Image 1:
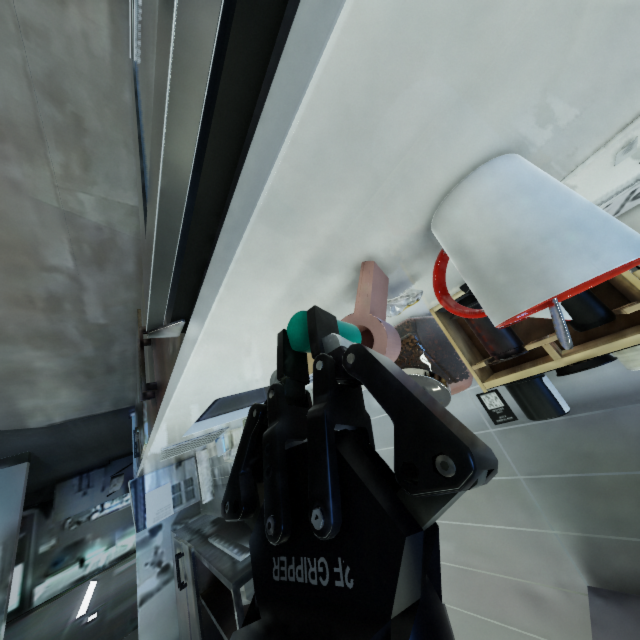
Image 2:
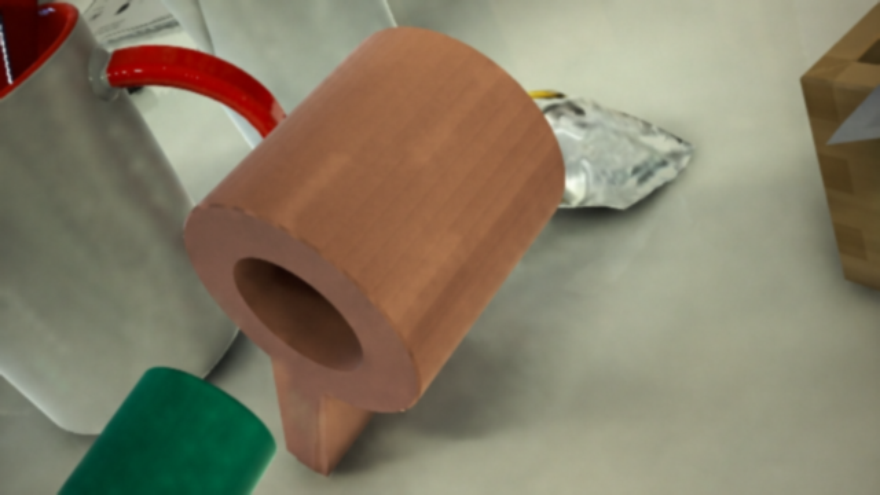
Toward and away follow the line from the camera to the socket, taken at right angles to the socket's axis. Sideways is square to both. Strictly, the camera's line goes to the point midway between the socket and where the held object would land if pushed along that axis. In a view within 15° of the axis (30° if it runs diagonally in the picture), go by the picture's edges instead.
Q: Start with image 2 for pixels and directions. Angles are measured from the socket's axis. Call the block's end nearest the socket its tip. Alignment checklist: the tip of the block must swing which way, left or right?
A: right

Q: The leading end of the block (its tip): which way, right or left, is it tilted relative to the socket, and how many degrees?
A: Left, 6.8°
